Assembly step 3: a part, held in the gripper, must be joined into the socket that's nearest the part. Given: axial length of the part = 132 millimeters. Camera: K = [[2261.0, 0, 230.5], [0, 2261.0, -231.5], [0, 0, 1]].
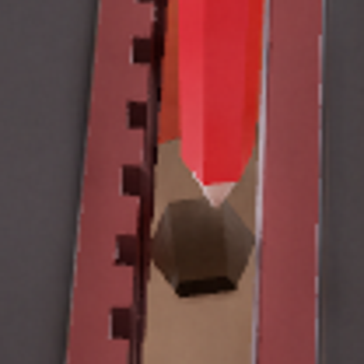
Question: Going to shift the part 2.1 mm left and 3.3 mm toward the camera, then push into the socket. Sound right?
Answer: Not yet. Swing the part's back end 3 degrees toward the camera, pivoting on its leading end. Then make that move, and push it straight in.
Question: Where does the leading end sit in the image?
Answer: (216, 206)
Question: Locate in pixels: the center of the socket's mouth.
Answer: (201, 246)
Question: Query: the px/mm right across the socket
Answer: 8.5
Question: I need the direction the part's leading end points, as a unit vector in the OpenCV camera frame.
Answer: [-0.01, 0.49, 0.87]
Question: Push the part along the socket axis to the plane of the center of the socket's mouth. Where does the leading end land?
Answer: (216, 217)
